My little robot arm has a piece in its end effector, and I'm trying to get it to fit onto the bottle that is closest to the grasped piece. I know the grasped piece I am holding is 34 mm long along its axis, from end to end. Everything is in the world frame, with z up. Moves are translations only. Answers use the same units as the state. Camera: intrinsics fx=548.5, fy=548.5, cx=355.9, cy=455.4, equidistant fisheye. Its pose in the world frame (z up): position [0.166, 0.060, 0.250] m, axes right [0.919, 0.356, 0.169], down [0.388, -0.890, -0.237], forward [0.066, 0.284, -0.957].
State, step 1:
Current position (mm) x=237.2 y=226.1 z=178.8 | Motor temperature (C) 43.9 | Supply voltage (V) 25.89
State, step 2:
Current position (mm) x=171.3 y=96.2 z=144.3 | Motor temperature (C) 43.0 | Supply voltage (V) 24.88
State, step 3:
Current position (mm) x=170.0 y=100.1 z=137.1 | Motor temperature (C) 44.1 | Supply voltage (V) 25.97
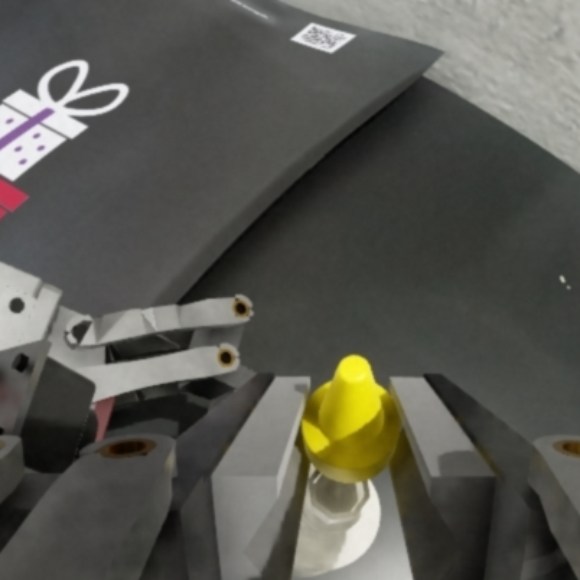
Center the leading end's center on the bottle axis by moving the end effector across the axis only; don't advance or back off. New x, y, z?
x=172.6 y=92.4 z=137.1

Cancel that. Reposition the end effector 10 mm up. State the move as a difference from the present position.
x=0.0 y=0.0 z=10.0
